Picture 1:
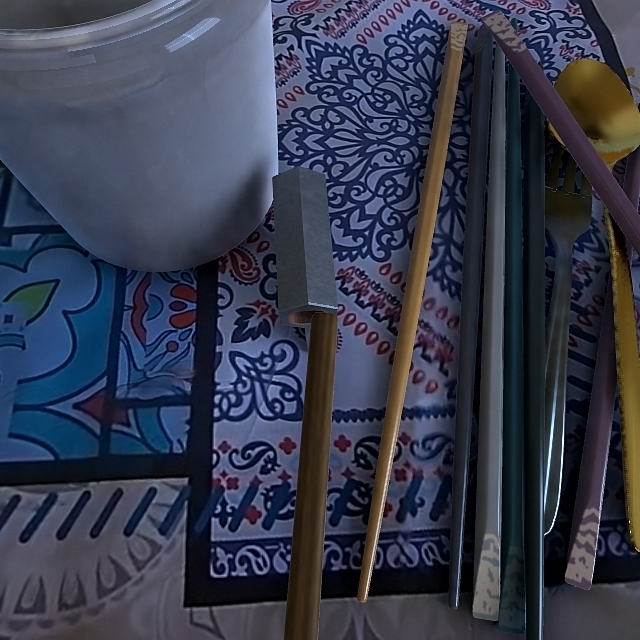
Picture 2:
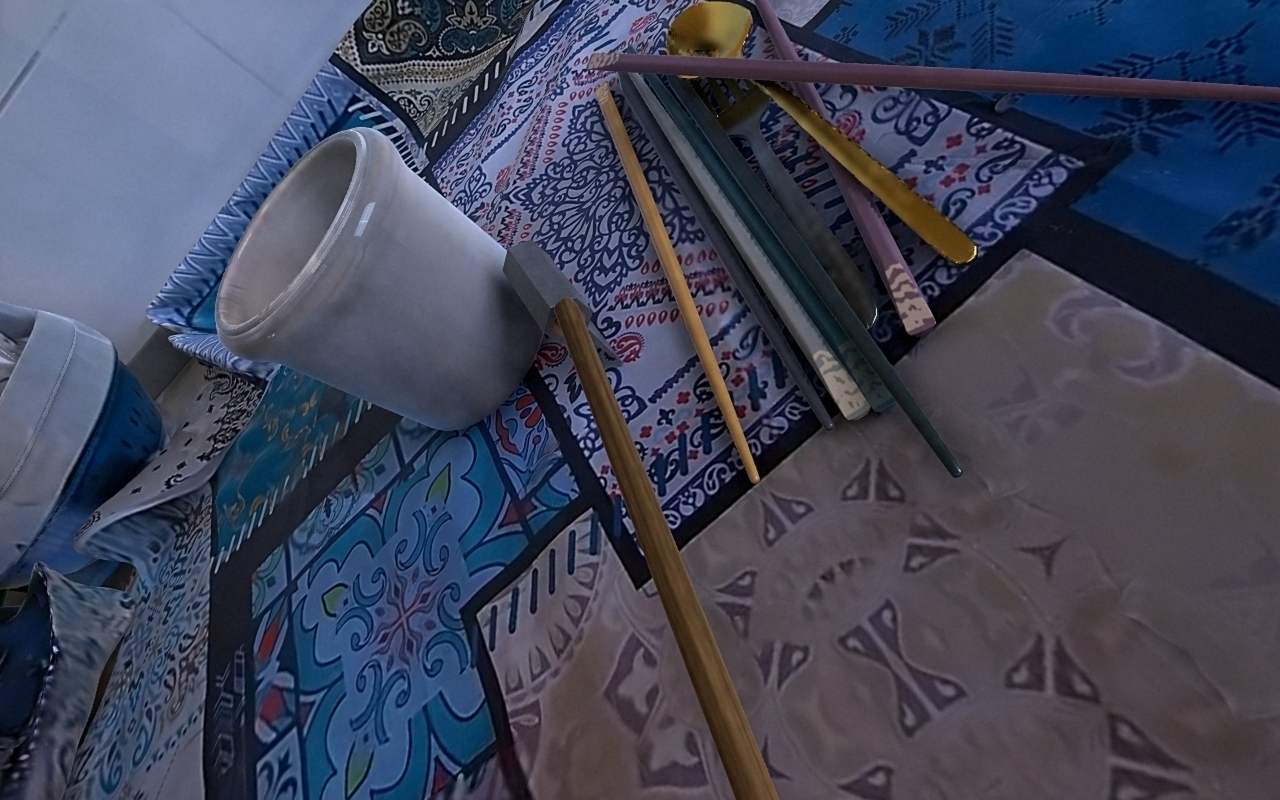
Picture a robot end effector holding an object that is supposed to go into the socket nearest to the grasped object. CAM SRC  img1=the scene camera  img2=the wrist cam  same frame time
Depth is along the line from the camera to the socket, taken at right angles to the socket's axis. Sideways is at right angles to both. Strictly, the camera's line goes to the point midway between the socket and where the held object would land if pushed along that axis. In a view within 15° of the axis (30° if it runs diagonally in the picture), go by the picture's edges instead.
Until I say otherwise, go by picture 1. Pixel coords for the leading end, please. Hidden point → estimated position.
(324, 316)
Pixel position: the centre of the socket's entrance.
(308, 317)
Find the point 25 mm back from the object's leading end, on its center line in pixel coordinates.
(318, 408)
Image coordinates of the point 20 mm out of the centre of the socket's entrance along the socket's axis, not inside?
(313, 385)
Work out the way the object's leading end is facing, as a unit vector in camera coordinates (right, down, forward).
[0.07, -0.90, 0.43]
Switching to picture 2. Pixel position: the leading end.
(565, 306)
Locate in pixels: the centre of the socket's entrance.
(568, 321)
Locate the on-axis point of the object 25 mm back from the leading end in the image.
(583, 352)
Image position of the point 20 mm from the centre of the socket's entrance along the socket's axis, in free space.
(591, 354)
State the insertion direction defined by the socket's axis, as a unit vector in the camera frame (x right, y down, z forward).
[-0.45, -0.60, 0.66]
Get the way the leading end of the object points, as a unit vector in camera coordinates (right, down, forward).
[-0.30, -0.67, 0.68]
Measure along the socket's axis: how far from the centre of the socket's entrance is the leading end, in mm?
3 mm
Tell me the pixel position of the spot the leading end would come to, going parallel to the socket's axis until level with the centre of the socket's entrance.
(561, 301)
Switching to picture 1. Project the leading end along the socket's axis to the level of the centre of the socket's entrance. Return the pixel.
(323, 305)
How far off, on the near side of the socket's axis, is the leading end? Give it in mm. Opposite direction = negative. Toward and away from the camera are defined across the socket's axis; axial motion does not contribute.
8
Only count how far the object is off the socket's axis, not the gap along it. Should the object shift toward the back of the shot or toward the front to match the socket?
Toward the back
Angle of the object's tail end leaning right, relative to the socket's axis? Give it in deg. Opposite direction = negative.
-8
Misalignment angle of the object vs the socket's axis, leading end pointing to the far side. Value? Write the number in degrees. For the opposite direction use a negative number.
5
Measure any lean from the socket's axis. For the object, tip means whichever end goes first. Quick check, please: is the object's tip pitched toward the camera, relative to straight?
No
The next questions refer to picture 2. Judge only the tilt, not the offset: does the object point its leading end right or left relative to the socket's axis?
Right
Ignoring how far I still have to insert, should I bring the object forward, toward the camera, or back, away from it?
I should bring it back.
